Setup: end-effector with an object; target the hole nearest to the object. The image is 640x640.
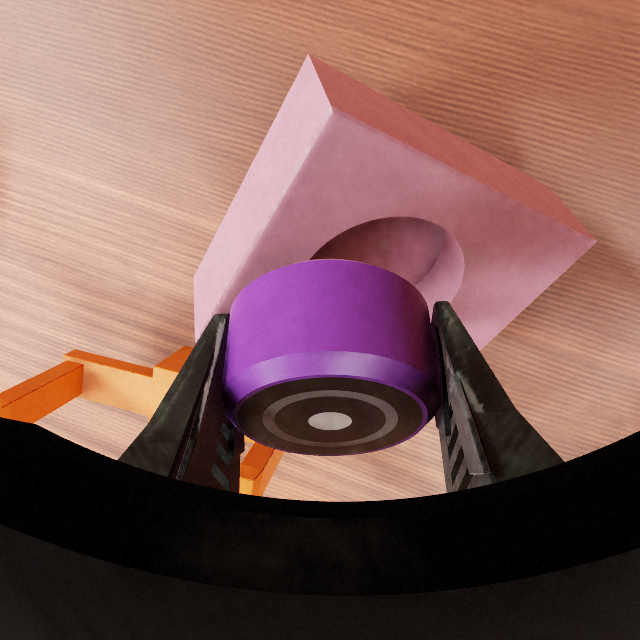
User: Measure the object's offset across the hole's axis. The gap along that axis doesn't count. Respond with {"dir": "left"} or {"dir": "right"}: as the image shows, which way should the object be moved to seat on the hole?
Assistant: {"dir": "right"}
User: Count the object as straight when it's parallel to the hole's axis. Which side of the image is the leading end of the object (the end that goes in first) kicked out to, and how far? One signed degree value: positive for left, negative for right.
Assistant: -12°
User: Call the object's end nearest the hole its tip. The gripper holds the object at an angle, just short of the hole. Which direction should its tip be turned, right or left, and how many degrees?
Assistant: Left, 12 degrees
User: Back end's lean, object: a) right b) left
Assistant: b
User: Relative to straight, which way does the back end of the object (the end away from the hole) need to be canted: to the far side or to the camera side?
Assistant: Camera side
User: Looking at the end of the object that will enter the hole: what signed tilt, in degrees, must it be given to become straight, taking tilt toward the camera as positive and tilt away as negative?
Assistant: -6°
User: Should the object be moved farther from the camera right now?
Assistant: Yes
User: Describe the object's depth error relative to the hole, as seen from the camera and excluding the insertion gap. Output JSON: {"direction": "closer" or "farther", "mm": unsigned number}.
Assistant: {"direction": "closer", "mm": 15.1}
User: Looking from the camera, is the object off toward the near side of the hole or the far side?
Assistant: Near side
